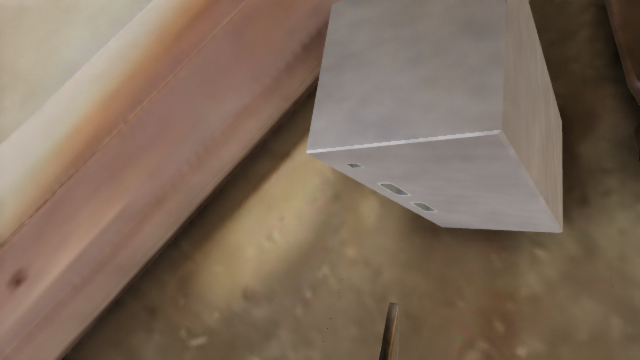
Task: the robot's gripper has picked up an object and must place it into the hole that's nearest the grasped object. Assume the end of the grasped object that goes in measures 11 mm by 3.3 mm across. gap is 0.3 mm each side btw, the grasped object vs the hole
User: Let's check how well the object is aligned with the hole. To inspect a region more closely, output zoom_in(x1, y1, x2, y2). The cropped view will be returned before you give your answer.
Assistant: zoom_in(280, 130, 510, 360)
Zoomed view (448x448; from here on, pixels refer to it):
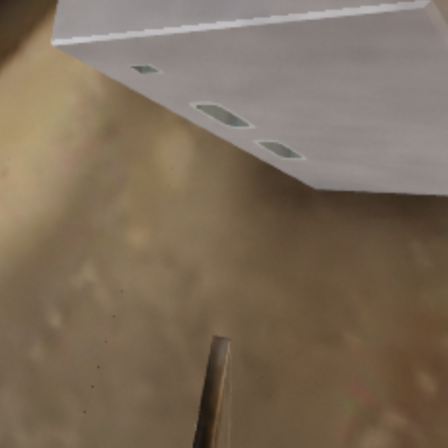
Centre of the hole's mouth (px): (223, 116)
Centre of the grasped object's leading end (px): (222, 337)
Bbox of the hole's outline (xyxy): [195, 104, 249, 126]
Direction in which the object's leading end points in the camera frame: [0.16, -0.97, 0.18]
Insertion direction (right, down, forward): [0.16, -0.96, 0.25]
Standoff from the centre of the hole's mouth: 29.8 mm
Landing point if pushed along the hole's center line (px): (245, 113)

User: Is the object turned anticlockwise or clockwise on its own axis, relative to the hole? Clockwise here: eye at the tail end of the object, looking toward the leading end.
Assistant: Clockwise

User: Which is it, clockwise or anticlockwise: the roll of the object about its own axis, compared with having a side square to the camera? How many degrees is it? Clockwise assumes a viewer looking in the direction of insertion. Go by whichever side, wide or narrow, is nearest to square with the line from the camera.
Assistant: Anticlockwise, 13°

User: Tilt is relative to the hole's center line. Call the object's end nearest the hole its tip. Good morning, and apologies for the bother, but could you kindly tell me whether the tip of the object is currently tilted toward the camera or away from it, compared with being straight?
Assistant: Toward

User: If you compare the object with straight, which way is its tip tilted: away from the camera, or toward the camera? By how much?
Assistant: Toward the camera, 4 degrees

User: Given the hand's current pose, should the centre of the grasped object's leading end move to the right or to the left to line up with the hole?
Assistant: Left

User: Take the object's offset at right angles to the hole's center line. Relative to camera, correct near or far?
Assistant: Far

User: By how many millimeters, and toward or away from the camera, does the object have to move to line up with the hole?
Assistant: 2.9 mm away from the camera.
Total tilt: 4°
